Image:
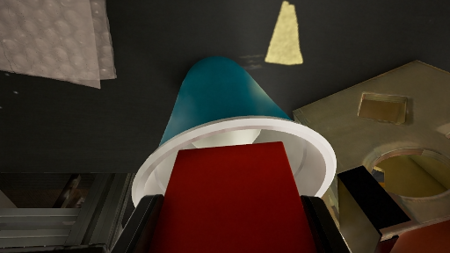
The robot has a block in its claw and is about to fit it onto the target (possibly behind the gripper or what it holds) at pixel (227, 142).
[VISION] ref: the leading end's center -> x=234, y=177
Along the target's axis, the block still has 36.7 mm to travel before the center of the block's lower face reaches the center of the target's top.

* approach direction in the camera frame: [-0.13, -0.63, 0.77]
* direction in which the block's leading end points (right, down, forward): [0.03, -0.62, 0.79]
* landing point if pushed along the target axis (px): x=224, y=128
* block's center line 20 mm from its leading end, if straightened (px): x=243, y=218
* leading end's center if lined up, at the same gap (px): x=237, y=190
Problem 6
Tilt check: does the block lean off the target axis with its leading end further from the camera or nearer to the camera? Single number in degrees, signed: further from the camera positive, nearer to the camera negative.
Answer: 2.7
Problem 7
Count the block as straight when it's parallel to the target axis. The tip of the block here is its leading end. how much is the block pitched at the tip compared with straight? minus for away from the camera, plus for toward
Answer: -2.7°
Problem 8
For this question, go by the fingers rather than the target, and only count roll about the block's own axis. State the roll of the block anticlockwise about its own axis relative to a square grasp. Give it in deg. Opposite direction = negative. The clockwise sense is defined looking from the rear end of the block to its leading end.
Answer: 6.3
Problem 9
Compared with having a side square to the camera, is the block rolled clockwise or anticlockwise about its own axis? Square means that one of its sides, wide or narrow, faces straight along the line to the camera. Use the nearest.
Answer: anticlockwise
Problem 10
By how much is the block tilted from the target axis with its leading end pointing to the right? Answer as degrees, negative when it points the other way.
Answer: 8.9
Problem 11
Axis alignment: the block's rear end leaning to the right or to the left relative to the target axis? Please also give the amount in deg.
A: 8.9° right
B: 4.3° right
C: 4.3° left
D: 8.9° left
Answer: D
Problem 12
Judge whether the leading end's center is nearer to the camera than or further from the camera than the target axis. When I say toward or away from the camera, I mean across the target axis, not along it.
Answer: nearer
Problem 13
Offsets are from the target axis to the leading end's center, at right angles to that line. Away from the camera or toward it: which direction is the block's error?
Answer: Toward the camera.
